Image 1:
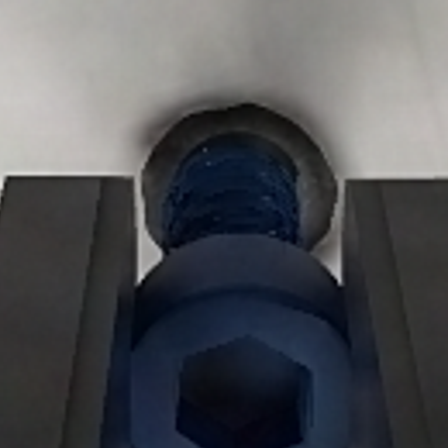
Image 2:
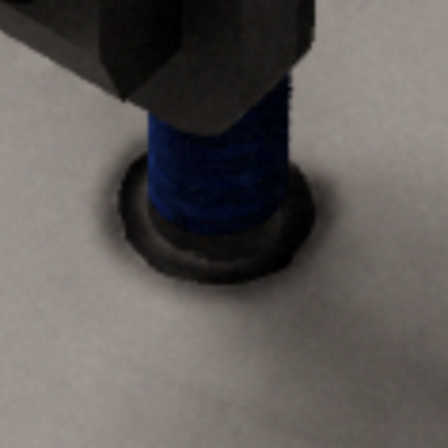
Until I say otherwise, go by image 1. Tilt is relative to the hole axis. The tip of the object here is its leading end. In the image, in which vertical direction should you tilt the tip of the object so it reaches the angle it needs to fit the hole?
Down
